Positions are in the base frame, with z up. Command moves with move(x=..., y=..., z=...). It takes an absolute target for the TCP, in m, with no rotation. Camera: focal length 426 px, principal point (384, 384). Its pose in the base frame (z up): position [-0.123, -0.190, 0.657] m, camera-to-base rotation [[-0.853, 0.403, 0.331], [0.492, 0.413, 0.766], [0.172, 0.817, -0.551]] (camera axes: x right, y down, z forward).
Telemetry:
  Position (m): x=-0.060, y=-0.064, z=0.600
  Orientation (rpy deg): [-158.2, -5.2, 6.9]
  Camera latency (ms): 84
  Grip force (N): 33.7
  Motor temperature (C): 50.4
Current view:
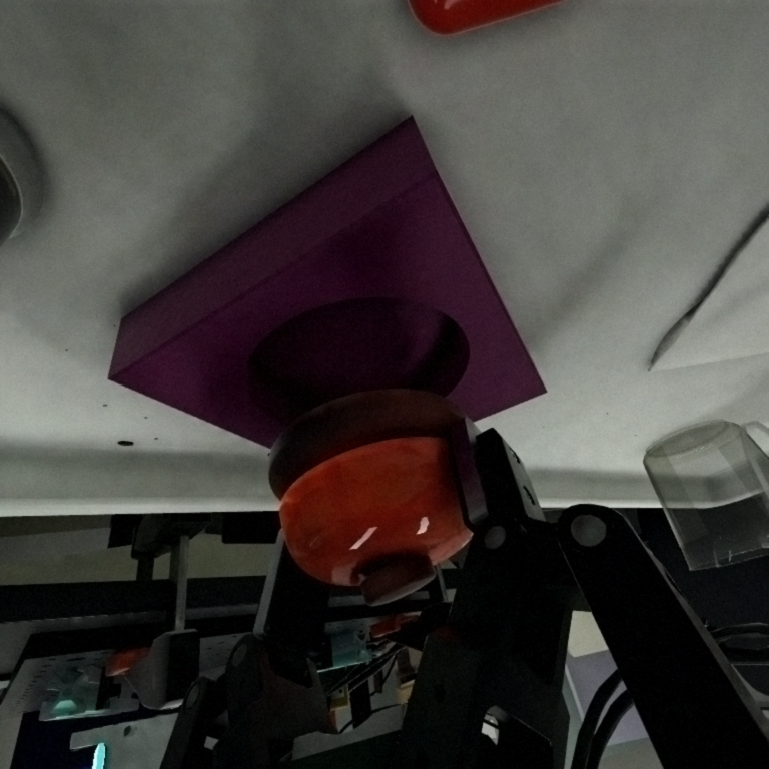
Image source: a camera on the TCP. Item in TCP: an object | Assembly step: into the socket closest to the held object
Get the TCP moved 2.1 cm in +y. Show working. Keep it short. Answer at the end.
Now at x=-0.060, y=-0.064, z=0.600
Move by x=0.000, y=0.021, z=0.000
x: -0.060 + 0.000 = -0.060
y: -0.064 + 0.021 = -0.043
z: 0.600 + 0.000 = 0.600
So: move(x=-0.060, y=-0.043, z=0.600)
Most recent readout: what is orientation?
[-158.2, -5.2, 6.9]
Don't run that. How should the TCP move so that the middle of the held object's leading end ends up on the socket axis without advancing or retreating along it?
move(x=-0.070, y=-0.082, z=0.600)
